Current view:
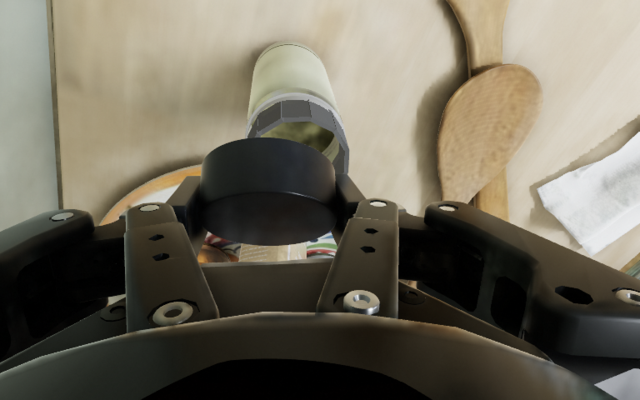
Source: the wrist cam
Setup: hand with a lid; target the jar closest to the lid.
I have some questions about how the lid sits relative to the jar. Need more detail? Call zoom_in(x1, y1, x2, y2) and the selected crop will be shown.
zoom_in(80, 0, 370, 290)
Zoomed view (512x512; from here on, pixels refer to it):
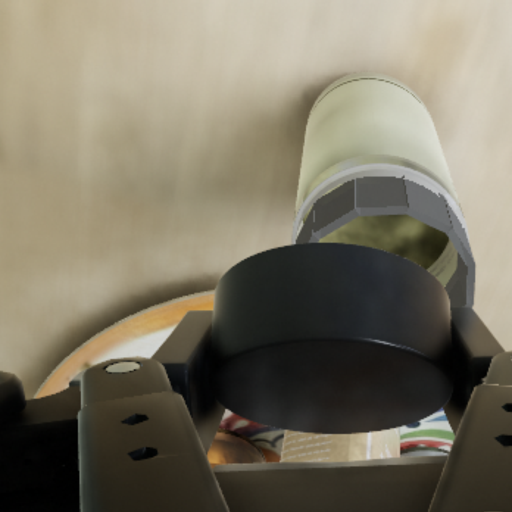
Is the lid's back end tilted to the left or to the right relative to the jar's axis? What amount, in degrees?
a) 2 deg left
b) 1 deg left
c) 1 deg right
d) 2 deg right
a
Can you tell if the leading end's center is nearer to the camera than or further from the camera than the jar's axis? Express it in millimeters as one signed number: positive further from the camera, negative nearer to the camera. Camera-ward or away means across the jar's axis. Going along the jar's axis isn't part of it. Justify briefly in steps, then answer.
Leading end at (335, 309), jar at (385, 290)
Gap along the axis ≈ 15.1 mm
Pushed straight on, it lands at (335, 273)
Its miss has a component of 18.8 px nearer to the camera
Scale that way ≈ 3.66 px/mm
Offset = 18.8 / 3.66 = 5.1 mm
=> -5.1
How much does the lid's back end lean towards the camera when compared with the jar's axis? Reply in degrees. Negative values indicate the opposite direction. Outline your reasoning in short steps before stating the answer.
If it were straight, the lid would be seen about 33° from end-on
It's seen about 60° from end-on
Its back end leans 60 - 33 = 27° further from the camera, so its leading end points nearer to the camera
=> -27
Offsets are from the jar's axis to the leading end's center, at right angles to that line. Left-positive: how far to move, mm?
-11.6 mm
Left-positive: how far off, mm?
11.6 mm
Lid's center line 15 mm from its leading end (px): (334, 373)
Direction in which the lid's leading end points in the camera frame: [-0.05, -0.90, 0.43]
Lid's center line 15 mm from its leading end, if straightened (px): (334, 351)
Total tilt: 27 deg
